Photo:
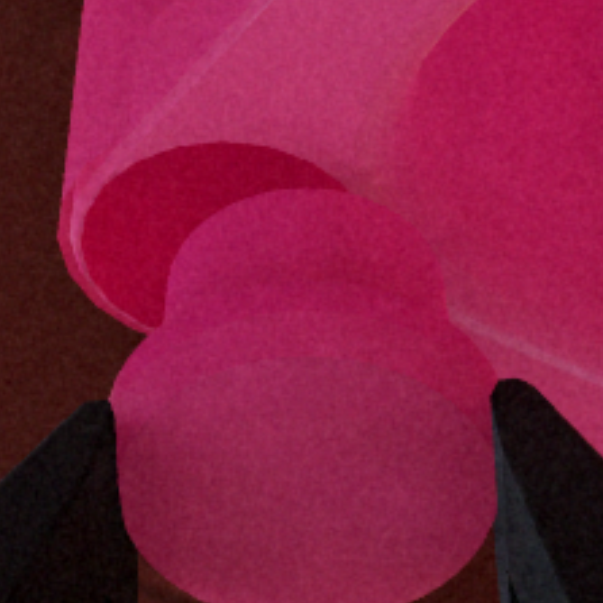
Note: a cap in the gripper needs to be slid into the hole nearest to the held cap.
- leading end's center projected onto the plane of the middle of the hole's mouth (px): (304, 226)
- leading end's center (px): (305, 295)
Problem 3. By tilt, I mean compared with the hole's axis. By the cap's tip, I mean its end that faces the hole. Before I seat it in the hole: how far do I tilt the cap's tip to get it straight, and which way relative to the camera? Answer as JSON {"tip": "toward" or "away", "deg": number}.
{"tip": "toward", "deg": 5}
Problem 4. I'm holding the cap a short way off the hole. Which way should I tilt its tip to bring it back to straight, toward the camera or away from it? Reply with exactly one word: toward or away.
toward
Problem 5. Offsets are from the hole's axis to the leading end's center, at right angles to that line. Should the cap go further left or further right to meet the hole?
left
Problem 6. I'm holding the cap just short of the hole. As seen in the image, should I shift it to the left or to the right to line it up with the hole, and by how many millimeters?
To the left, 6.5 mm
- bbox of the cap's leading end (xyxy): [166, 188, 444, 395]
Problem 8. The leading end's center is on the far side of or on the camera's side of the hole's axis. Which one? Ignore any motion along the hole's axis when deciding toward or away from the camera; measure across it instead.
camera's side
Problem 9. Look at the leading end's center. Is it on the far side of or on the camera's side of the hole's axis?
camera's side
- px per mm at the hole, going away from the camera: 8.4
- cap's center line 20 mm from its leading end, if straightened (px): (309, 512)
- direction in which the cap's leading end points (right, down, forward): [0.01, -0.49, 0.87]
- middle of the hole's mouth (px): (225, 246)
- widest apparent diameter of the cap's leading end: 278 px
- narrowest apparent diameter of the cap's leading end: 207 px
